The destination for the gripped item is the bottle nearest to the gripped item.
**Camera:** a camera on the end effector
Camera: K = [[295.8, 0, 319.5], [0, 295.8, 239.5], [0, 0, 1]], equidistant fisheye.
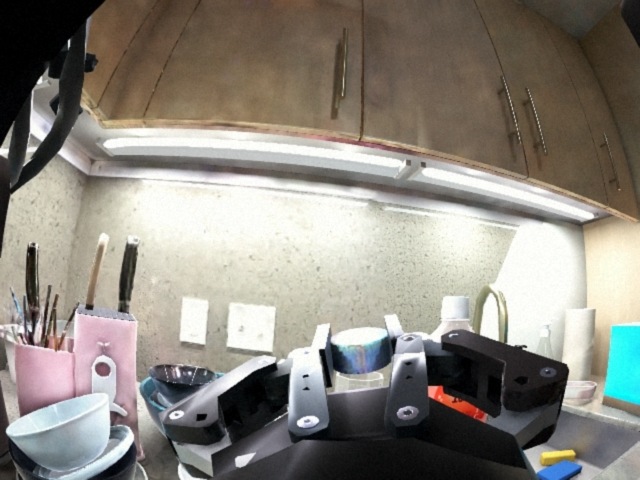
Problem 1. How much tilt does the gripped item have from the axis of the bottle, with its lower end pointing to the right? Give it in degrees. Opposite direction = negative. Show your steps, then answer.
Lower end at (361, 362)
10 mm back along its center line: (359, 345)
If it were straight, that would be at (363, 344)
The difference has a component of 3.4 px to the left
At about 1.81 px/mm, that's 3.4 / 1.81 = 1.9 mm
Its back end leans asin(1.9 / 10) = 11° that way, so its lower end points to the right
Answer: 11

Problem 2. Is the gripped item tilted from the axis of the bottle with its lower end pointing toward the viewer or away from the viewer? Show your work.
If it were straight, the gripped item would be seen about 79° from end-on
It's seen about 68° from end-on
Its back end leans 79 - 68 = 11° toward the viewer, so its lower end points away from the viewer
Answer: away
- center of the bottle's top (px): (359, 374)
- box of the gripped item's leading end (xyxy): [331, 351, 391, 374]
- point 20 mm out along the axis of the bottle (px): (363, 340)
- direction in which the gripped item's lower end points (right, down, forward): [0.14, 0.99, -0.04]
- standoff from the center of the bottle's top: 8.2 mm
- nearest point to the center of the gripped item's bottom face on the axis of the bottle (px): (361, 360)
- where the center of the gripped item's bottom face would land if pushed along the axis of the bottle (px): (360, 376)
